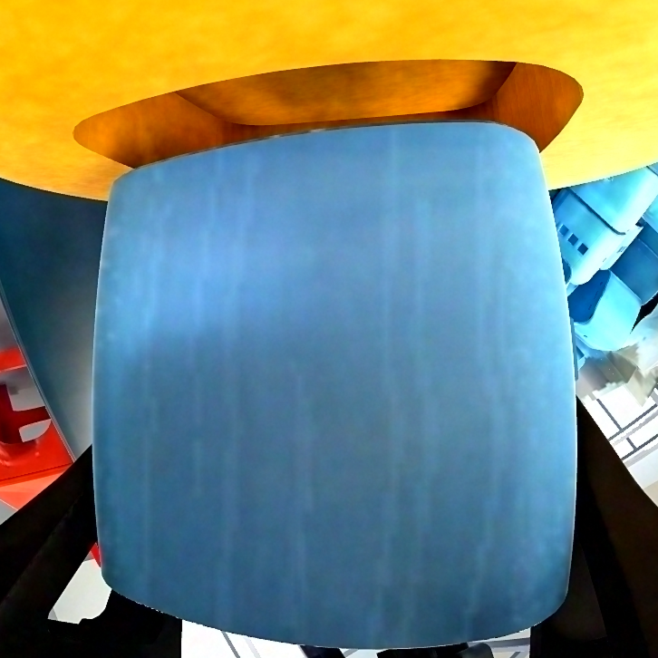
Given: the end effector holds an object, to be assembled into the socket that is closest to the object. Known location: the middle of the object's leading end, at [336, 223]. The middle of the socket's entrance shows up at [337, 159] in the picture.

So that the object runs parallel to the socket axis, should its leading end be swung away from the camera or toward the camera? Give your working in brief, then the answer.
If it were straight, the object would be seen about 84° from end-on
It's seen about 70° from end-on
Its tail end leans 84 - 70 = 14° toward the camera, so its leading end points away from the camera
Answer: Toward

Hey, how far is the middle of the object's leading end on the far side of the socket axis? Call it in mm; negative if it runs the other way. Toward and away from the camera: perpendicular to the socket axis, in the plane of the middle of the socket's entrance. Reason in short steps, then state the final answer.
Leading end at [336, 223], socket at [337, 159]
Gap along the axis ≈ 10.9 mm
Pushed straight in, it lands at [334, 171]
Its miss has a component of 11.7 px away from the camera
Scale that way ≈ 1.18 px/mm
Offset = 11.7 / 1.18 = 9.9 mm
Answer: +9.9

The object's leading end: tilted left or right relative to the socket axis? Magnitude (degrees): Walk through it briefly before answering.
Leading end at [336, 223]
50 mm back along its center line: [343, 475]
If it were straight, that would be at [341, 456]
The difference has a component of 2.4 px right
At about 4.96 px/mm, that's 2.4 / 4.96 = 0.5 mm
Its tail end leans asin(0.5 / 50) = 1° that way, so its leading end points left
Answer: Left, 1 degree

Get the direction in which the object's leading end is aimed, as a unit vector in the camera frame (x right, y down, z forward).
[-0.02, -0.95, 0.30]

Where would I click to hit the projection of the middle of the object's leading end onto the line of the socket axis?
[340, 217]
